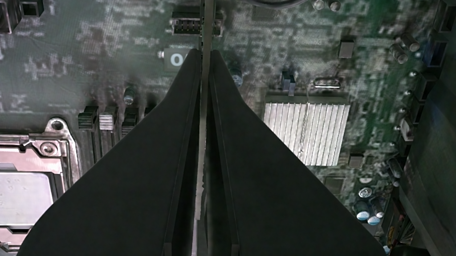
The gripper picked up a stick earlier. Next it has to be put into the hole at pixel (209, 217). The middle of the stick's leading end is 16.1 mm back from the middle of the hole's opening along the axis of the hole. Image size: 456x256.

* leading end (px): [198, 182]
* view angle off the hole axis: 46°
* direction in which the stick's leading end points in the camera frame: [-0.07, 0.60, 0.79]
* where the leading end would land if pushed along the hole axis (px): [196, 214]
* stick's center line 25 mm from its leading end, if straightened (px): [199, 126]

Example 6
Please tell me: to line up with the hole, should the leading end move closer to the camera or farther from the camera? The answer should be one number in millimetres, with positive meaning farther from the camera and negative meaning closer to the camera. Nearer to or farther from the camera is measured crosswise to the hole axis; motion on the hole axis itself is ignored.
-1.5

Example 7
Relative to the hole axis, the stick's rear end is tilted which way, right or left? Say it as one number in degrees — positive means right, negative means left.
1

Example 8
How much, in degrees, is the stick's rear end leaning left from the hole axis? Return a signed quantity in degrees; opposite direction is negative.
-1

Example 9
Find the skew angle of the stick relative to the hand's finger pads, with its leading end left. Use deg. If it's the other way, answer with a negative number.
1

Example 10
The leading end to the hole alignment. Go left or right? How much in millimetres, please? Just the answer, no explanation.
4.8 mm right

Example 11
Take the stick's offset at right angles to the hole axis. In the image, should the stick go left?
No

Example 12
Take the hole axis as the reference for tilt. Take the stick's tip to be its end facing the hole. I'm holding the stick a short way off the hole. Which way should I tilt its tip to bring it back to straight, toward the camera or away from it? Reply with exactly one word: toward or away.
toward
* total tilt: 19°
